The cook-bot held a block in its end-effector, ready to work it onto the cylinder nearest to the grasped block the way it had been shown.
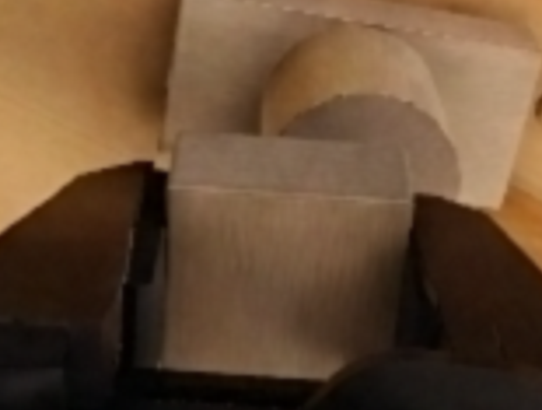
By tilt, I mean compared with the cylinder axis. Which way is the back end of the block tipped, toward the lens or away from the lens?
Away from the lens
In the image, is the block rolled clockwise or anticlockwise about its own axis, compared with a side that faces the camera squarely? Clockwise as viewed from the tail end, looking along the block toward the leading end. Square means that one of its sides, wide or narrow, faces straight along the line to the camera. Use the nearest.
Clockwise
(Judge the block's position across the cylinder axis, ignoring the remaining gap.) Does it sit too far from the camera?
No.
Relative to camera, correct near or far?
Far
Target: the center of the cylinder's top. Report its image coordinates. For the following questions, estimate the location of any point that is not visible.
(361, 186)
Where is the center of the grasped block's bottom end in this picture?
(283, 236)
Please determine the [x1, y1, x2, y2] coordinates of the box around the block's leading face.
[169, 127, 407, 336]
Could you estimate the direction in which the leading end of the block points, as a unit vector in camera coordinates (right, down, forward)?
[0.02, -0.52, 0.85]
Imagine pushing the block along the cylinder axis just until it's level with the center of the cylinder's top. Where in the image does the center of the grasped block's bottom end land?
(281, 179)
